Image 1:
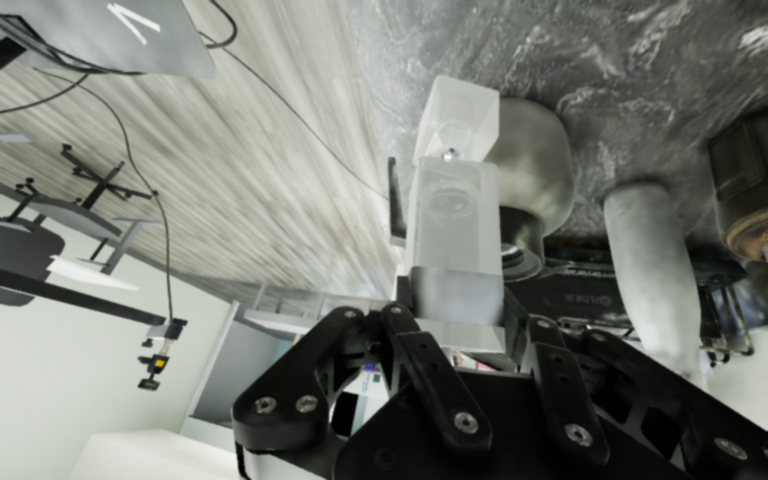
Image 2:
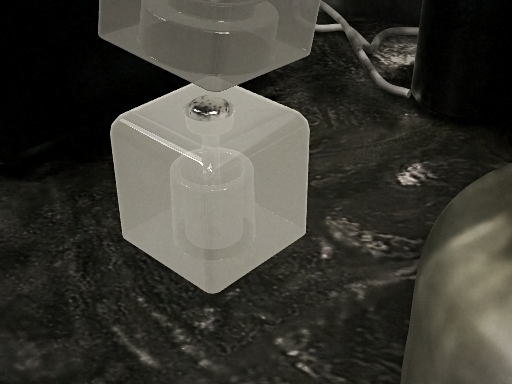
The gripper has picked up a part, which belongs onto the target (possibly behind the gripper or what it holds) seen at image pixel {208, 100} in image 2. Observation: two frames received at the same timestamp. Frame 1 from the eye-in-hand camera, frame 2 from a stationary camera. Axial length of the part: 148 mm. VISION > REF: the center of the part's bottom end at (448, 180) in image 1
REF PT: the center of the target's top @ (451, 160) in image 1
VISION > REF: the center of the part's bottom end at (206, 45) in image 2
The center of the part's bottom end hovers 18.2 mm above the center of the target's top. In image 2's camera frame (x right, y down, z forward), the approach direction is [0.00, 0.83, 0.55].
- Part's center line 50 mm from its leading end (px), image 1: (447, 251)
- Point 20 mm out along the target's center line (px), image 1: (448, 182)
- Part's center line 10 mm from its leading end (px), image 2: (210, 14)
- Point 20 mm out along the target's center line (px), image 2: (206, 40)
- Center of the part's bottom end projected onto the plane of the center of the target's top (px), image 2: (208, 100)
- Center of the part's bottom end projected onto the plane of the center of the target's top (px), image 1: (451, 159)
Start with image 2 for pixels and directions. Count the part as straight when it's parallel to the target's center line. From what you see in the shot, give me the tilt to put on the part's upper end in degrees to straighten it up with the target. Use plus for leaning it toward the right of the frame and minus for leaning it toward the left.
-8°
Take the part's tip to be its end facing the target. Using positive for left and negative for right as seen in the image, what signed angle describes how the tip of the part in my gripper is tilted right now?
8°
